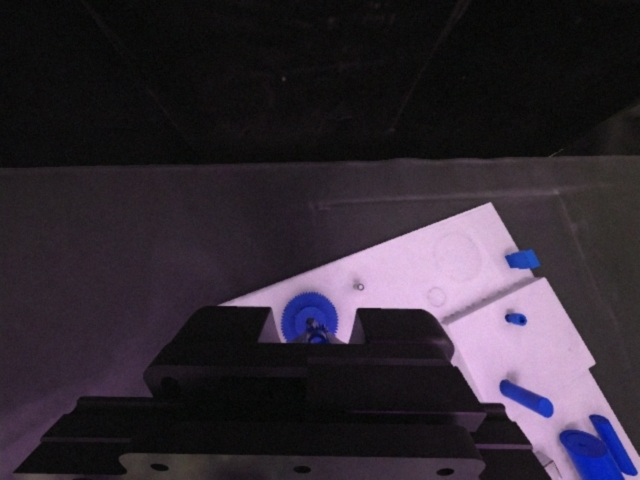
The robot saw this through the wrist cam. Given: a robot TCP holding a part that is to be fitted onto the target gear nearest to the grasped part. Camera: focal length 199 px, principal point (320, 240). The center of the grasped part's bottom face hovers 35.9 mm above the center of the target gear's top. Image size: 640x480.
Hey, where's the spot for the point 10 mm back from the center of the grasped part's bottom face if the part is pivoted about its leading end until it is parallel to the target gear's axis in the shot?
(318, 338)
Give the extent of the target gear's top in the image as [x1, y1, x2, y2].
[294, 306, 326, 341]
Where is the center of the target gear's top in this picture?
(310, 323)
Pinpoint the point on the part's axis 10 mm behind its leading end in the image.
(316, 339)
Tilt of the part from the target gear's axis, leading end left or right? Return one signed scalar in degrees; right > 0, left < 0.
5
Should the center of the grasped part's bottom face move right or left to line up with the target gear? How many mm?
3.3 mm left
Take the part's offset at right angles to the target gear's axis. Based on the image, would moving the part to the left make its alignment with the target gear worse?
No
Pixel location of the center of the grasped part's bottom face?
(316, 335)
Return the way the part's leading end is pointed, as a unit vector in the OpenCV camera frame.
[-0.02, 0.14, 0.99]
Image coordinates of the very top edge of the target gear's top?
(310, 306)
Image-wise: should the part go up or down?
Up
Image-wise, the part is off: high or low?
Low
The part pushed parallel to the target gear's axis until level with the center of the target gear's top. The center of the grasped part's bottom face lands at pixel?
(313, 327)
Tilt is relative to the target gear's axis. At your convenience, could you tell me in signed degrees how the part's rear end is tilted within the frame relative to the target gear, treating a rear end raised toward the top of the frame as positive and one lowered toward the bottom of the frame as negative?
-5°
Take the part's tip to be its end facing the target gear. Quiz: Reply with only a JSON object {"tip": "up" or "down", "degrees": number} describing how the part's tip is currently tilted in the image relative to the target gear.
{"tip": "up", "degrees": 5}
